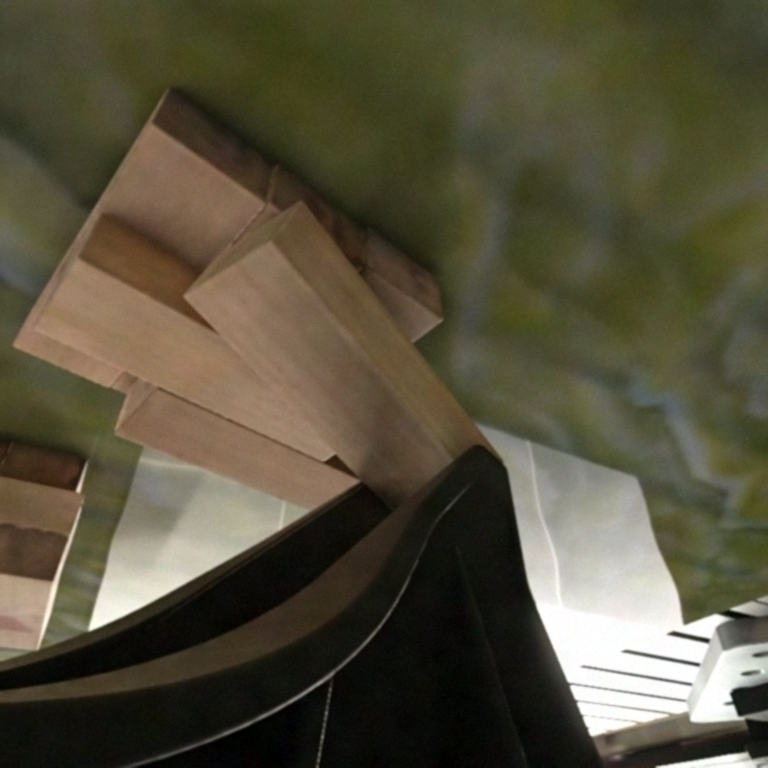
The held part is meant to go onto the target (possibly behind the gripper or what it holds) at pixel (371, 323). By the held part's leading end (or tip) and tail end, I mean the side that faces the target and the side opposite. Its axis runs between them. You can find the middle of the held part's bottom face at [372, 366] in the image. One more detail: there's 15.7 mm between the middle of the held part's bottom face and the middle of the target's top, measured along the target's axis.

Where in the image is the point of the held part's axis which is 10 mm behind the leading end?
[359, 397]
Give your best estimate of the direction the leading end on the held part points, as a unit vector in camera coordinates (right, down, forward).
[0.25, -0.67, 0.70]
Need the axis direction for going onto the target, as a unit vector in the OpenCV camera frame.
[-0.02, -0.76, 0.65]
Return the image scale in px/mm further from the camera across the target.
3.1
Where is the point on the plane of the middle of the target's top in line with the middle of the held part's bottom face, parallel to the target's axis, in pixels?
[372, 316]
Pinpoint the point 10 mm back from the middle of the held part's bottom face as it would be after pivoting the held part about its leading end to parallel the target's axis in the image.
[372, 401]
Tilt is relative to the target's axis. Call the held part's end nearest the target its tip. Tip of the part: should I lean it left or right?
Left.
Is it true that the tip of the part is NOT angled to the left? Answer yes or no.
yes
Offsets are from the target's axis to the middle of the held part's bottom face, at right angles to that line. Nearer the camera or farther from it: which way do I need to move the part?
Farther from it.
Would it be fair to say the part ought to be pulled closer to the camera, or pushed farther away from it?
pushed
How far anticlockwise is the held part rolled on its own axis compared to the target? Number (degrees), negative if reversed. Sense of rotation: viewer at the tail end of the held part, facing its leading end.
-10
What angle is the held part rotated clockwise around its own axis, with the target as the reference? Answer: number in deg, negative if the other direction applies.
10
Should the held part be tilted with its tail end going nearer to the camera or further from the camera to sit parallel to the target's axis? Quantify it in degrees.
further, 5°
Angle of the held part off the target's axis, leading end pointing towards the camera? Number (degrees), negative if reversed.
-5
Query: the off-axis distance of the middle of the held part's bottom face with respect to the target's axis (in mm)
2.3 mm
